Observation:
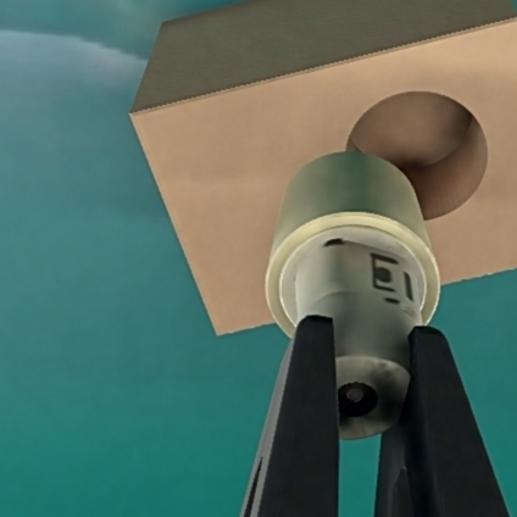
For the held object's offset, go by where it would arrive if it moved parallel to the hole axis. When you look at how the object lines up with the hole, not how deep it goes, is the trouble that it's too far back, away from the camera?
No

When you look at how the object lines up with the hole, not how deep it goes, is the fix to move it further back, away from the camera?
Yes

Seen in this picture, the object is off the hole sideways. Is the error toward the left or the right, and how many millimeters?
Toward the left, 11.1 mm

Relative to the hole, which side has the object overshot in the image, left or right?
Left

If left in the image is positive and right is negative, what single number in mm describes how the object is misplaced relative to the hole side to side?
+11.1 mm
